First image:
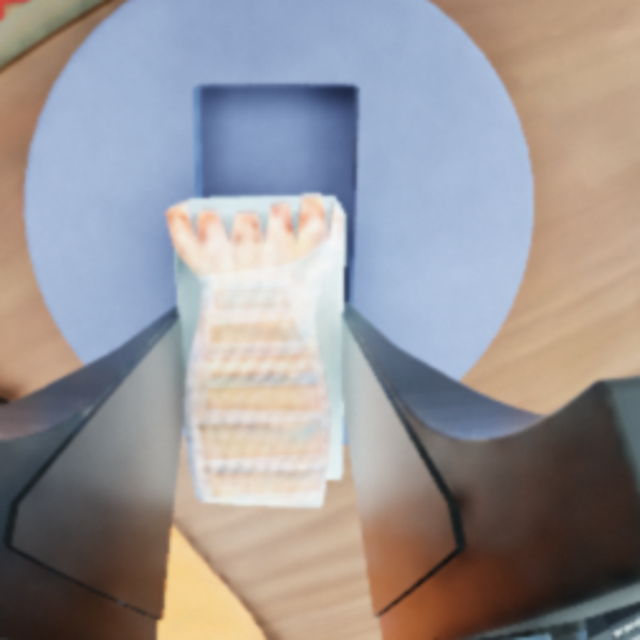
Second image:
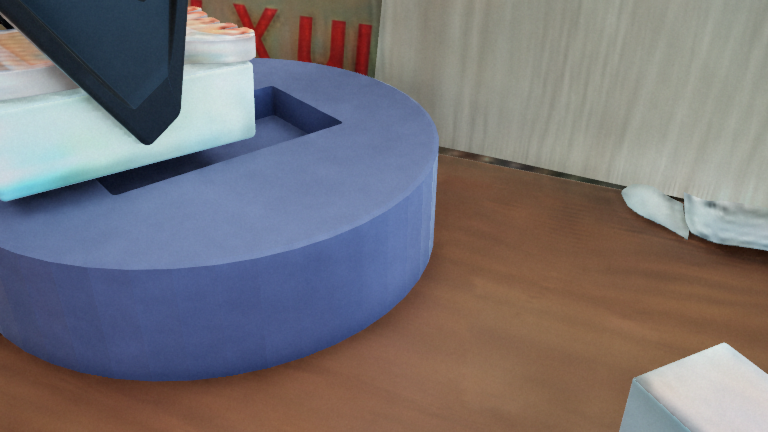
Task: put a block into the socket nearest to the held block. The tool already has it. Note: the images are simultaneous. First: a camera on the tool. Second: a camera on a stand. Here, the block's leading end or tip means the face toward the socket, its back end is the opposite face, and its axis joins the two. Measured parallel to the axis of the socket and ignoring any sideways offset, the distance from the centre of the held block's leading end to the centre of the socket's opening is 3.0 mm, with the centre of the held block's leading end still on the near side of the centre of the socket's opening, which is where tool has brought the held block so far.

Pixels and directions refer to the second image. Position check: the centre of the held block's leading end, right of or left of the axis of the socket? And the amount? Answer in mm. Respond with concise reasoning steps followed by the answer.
Leading end at (114, 142), socket at (205, 131)
Gap along the axis ≈ 3.0 mm
Pushed straight in, it lands at (116, 152)
Its miss has a component of 91.3 px left
Scale that way ≈ 3.7 px/mm
Offset = 91.3 / 3.7 = 24.7 mm
Final answer: 24.7 mm left

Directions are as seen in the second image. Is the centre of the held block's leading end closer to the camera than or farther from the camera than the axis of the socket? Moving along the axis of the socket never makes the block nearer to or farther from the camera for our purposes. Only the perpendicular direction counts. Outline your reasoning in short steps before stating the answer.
The second image: leading end at (114, 142), socket at (205, 131)
The first image: leading end at (265, 326), socket at (275, 227)
Let g be the gap along the axis, d the offset away from the second image's camera, and s the offset to the right in the second image
s ≈ -24.7 mm
In the second image it looks -0.5 mm out along the axis: 0.92 g + 0.4 d + 0.03 s = -0.5
In the first image it looks 0.7 mm across the axis (right is positive): -0.97 d + 0.23 s = 0.7
Solving: g = 3.1 mm, d = -6.6 mm
Final answer: closer

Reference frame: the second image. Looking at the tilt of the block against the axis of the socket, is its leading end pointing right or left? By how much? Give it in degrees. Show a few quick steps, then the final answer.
Leading end at (114, 142)
10 mm back along its center line: (109, 108)
If it were straight, that would be at (107, 108)
The difference has a component of 2.0 px right
At about 4.03 px/mm, that's 2.0 / 4.03 = 0.5 mm
Its back end leans asin(0.5 / 10) = 3° that way, so its leading end points left
Final answer: 3 deg left

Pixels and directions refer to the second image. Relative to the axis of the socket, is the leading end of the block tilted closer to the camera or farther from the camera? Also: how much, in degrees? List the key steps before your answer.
Leading end at (114, 142)
10 mm back along its center line: (109, 108)
If it were straight, that would be at (107, 108)
The difference has a component of 0.0 px farther from the camera
At about 1.4 px/mm, that's 0.0 / 1.4 = 0.0 mm
Its back end leans asin(0.0 / 10) = 0° that way
Final answer: 0 deg
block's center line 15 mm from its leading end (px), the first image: (263, 348)
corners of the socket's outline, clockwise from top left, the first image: (193, 85), (359, 85), (351, 355), (203, 355)
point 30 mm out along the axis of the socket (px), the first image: (270, 262)
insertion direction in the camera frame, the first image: [-0.07, -0.30, 0.95]
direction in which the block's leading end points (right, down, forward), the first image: [-0.08, -0.25, 0.96]
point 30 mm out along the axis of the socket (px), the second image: (191, 29)
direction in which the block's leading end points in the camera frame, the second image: [-0.06, 0.86, 0.50]
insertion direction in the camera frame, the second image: [-0.01, 0.86, 0.52]
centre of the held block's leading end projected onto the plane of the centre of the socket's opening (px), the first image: (265, 321)
